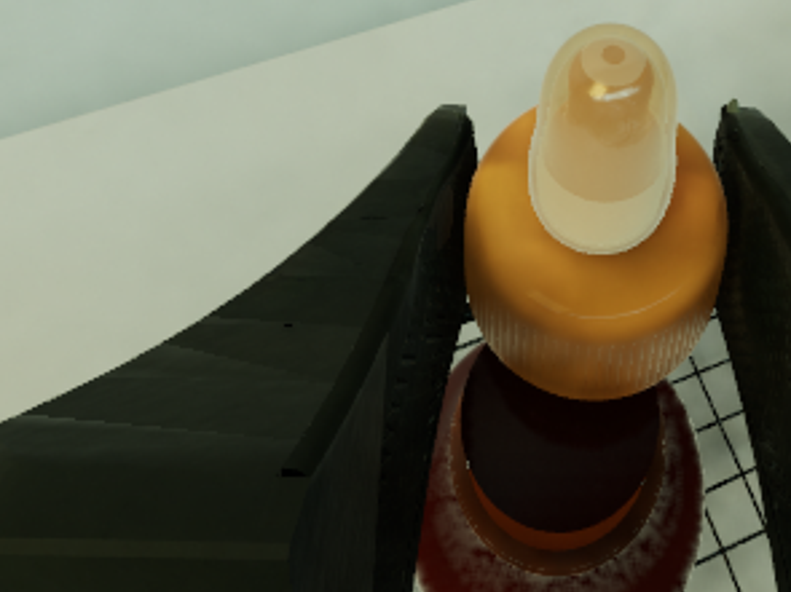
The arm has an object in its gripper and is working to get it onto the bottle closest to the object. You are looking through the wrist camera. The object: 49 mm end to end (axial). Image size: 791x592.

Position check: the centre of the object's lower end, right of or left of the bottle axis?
Right
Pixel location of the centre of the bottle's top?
(560, 409)
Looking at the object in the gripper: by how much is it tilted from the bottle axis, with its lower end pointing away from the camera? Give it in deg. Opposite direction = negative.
-1.1
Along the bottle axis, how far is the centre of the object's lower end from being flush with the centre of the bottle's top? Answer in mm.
Unclear from nearly end-on: roughly 0 to 11 mm. A look from the side would help.
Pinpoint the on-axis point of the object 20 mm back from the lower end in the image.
(596, 190)
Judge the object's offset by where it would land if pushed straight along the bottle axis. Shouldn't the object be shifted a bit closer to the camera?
Yes
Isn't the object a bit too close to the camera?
No
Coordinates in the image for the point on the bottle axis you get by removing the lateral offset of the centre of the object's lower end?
(560, 395)
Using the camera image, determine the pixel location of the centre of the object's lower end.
(591, 262)
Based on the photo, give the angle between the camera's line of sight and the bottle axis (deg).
12.8
